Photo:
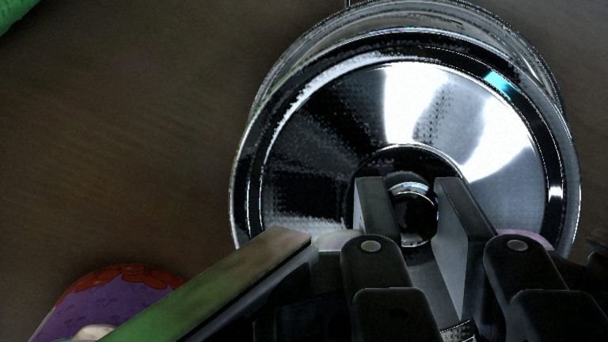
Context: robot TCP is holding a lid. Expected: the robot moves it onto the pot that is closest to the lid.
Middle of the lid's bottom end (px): (403, 204)
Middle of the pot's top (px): (407, 165)
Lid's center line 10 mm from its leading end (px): (409, 213)
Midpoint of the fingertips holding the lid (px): (406, 208)
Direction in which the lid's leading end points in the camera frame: [0.00, -0.20, 0.98]
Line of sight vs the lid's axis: 17 degrees
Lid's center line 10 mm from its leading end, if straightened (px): (410, 216)
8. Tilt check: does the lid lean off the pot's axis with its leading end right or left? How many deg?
3 degrees right
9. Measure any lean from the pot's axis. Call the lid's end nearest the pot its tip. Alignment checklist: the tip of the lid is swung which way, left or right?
right
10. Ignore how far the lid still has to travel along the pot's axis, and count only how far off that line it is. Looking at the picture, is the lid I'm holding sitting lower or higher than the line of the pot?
lower
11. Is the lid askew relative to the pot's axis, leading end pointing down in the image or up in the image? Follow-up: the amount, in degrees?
4 degrees down
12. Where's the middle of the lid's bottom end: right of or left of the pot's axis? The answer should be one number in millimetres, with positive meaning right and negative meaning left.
-3.7
